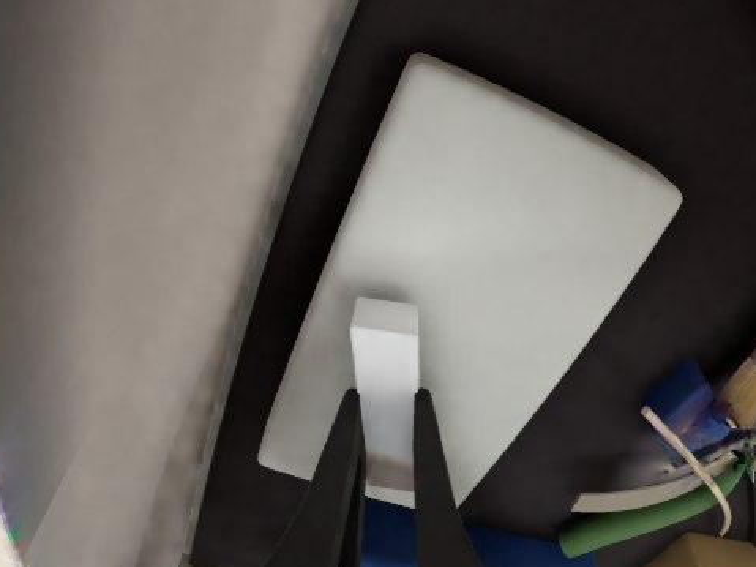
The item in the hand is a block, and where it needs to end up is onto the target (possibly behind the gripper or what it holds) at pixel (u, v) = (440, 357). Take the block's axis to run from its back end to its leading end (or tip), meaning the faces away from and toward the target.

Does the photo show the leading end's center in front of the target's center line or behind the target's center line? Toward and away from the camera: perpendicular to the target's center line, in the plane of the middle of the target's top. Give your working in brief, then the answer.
Leading end at (391, 386), target at (440, 357)
Gap along the axis ≈ 5.1 mm
Pushed straight on, it lands at (392, 373)
Its miss has a component of 15.6 px away from the viewer
Scale that way ≈ 2.97 px/mm
Offset = 15.6 / 2.97 = 5.3 mm
Final answer: behind
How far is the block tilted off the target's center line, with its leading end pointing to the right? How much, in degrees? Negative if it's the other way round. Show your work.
Leading end at (391, 386)
10 mm back along its center line: (389, 412)
If it were straight, that would be at (390, 413)
The difference has a component of 0.6 px to the left
At about 4.13 px/mm, that's 0.6 / 4.13 = 0.1 mm
Its back end leans asin(0.1 / 10) = 1° that way, so its leading end points to the right
Final answer: +1
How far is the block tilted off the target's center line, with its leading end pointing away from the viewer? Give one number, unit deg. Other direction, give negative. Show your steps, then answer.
If it were straight, the block would be seen about 42° from end-on
It's seen about 41° from end-on
Its back end leans 42 - 41 = 1° toward the viewer, so its leading end points away from the viewer
Final answer: +1
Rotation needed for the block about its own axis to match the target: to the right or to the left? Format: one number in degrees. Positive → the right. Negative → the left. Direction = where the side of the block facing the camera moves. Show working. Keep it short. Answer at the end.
Across its leading end, its midline runs from (364, 386) to (419, 386)
Matched to the target, that would run from (365, 377) to (417, 394)
So it's rolled about 24° to the left
Final answer: +24
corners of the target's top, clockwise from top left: (414, 62), (688, 199), (449, 519), (256, 466)
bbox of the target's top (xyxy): [256, 62, 688, 519]
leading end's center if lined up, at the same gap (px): (441, 370)
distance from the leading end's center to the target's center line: 13.6 mm
